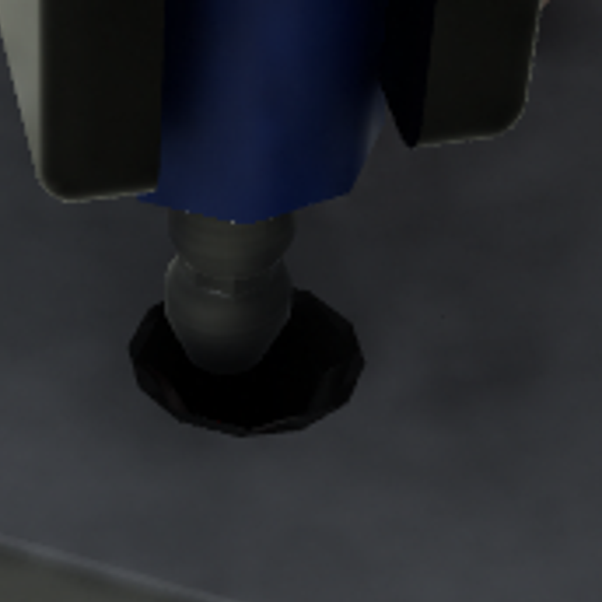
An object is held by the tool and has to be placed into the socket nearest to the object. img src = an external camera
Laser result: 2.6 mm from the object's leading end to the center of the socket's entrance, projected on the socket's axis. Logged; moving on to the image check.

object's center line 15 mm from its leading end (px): (234, 173)
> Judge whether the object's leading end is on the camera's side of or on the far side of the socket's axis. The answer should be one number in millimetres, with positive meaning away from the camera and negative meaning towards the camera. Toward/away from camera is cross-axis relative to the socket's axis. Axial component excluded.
-3
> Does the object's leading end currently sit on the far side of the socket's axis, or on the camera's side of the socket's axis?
camera's side
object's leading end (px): (224, 351)
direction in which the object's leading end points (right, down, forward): [0.11, 0.67, 0.74]
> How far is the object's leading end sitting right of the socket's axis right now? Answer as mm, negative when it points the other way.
-1
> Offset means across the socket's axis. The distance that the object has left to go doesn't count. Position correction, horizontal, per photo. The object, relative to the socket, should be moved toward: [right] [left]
Right
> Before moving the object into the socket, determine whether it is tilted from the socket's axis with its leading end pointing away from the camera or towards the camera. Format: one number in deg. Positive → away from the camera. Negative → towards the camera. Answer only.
0
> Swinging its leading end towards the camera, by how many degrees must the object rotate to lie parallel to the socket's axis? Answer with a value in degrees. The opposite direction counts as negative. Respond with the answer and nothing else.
0
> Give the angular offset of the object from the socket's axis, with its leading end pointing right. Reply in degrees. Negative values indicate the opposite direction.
1
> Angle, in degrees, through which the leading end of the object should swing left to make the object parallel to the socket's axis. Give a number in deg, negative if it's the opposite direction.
1
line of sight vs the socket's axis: 47°
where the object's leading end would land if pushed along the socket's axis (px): (222, 380)
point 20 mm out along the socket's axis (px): (269, 117)
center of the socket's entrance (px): (245, 355)
